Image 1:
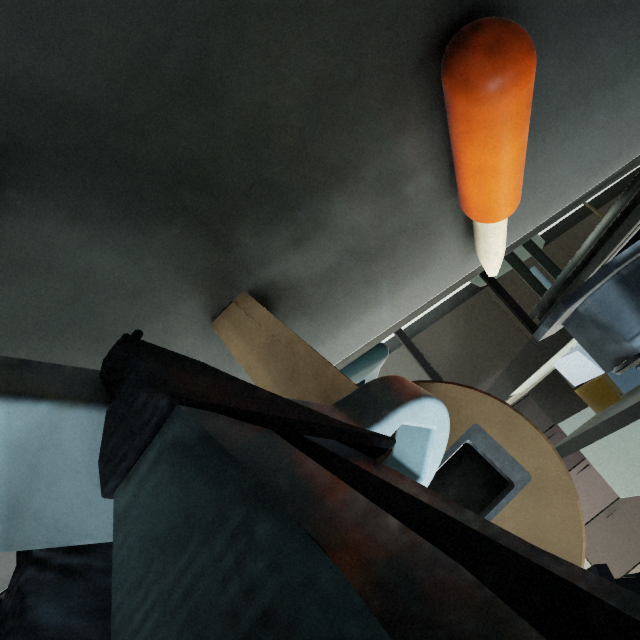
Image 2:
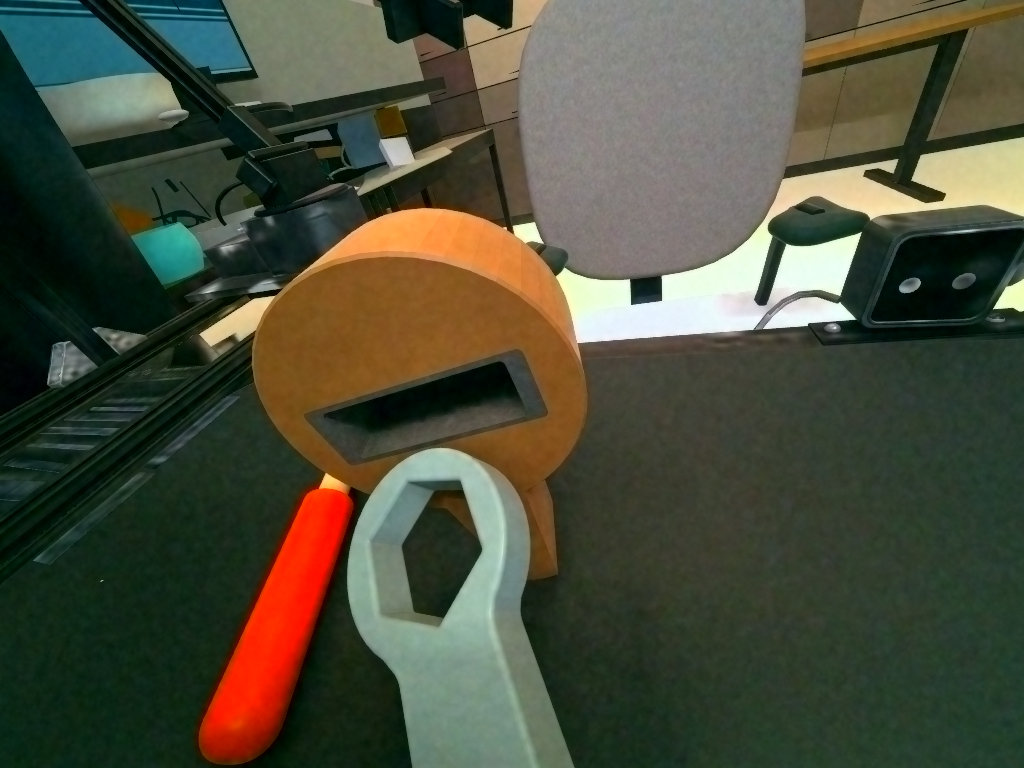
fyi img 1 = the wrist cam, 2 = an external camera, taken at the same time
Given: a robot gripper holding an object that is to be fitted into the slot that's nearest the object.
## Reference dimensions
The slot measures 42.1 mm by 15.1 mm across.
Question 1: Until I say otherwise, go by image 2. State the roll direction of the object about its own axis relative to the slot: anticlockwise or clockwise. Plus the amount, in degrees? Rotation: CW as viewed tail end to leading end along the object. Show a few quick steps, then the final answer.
Across its leading end, its midline runs from [390, 485] to [438, 450]
Matched to the slot, that would run from [386, 483] to [442, 452]
So it's rolled about 13° anticlockwise
=> 13 degrees anticlockwise
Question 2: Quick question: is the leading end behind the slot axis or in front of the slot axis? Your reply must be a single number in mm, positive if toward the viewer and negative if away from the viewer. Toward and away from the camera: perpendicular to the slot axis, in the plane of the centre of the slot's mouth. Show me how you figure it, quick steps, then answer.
Leading end at [414, 467], slot at [424, 415]
Gap along the axis ≈ 3.1 mm
Pushed straight in, it lands at [417, 457]
Its miss has a component of 42.9 px away from the viewer
Scale that way ≈ 3.04 px/mm
Offset = 42.9 / 3.04 = 14.1 mm
=> -14.1
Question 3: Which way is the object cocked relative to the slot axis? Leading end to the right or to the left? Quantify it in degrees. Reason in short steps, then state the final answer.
Leading end at [414, 467]
30 mm back along its center line: [450, 605]
If it were straight, that would be at [372, 610]
The difference has a component of 75.2 px to the right
At about 5.8 px/mm, that's 75.2 / 5.8 = 13.0 mm
Its tail end leans asin(13.0 / 30) = 26° that way, so its leading end points to the left
=> 26 degrees left
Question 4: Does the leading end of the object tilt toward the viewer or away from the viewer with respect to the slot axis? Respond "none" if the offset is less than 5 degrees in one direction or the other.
none
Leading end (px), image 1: [418, 463]
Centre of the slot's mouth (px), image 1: [430, 523]
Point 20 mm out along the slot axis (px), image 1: [426, 532]
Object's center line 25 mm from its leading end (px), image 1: [360, 462]
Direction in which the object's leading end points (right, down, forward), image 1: [0.62, 0.20, 0.76]
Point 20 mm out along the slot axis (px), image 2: [400, 494]
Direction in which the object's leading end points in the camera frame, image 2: [-0.38, -0.69, 0.61]
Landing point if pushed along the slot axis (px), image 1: [419, 463]
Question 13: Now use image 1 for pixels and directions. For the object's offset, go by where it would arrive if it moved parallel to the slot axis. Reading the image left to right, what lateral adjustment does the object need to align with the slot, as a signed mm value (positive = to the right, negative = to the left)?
+1.9 mm
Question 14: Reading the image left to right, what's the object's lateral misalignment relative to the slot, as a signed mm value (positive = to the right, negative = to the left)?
-1.9 mm
